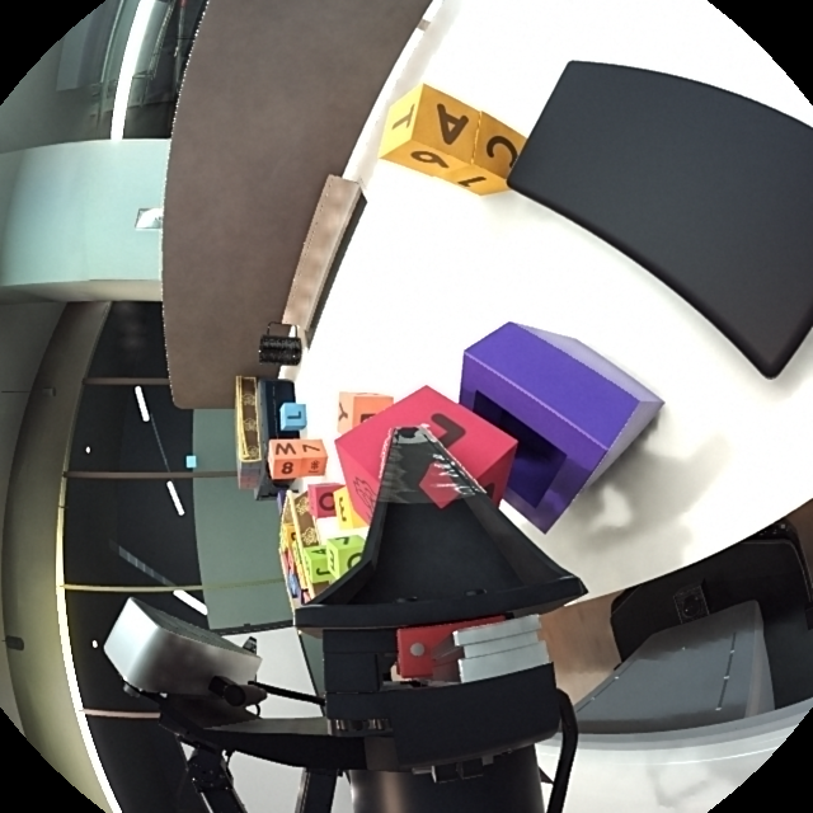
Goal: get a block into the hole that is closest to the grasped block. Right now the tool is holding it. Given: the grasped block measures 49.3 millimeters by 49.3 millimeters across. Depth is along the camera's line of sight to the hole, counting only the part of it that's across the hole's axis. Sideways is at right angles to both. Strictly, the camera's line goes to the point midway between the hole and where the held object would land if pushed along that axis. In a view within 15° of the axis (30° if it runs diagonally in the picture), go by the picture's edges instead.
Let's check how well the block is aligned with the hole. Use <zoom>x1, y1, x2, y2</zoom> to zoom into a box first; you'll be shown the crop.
<zoom>400, 320, 690, 610</zoom>
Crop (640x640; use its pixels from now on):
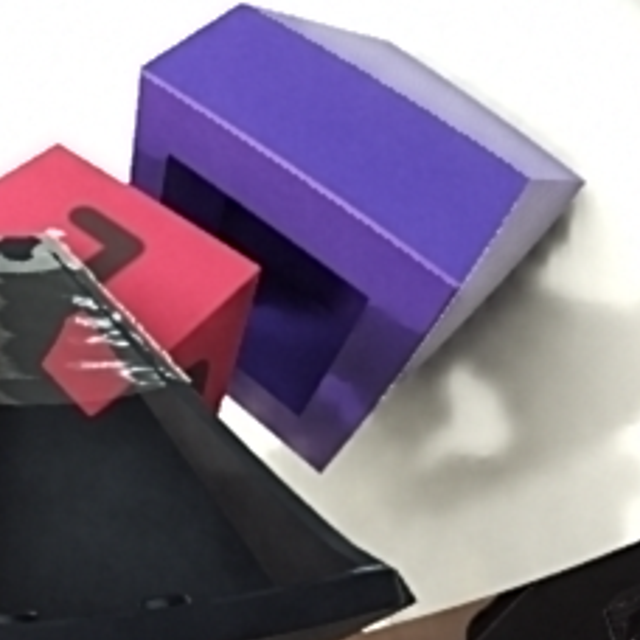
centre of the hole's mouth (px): (240, 295)
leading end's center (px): (142, 288)
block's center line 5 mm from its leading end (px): (126, 301)
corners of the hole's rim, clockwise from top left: (167, 152), (370, 298), (299, 417), (145, 291)
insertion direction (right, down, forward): [0.75, -0.51, 0.42]
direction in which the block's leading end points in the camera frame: [0.74, -0.46, 0.48]
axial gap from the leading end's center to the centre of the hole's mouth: 17 mm
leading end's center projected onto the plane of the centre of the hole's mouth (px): (196, 242)
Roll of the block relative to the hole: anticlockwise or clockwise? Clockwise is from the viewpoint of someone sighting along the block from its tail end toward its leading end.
anticlockwise
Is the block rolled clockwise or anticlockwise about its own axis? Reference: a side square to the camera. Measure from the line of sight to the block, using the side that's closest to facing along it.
anticlockwise
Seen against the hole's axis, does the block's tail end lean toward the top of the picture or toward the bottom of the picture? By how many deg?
up, 1°
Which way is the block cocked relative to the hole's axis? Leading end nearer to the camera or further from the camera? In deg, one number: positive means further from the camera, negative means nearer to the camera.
5
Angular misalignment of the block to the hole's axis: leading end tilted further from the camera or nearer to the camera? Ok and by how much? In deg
further, 5°
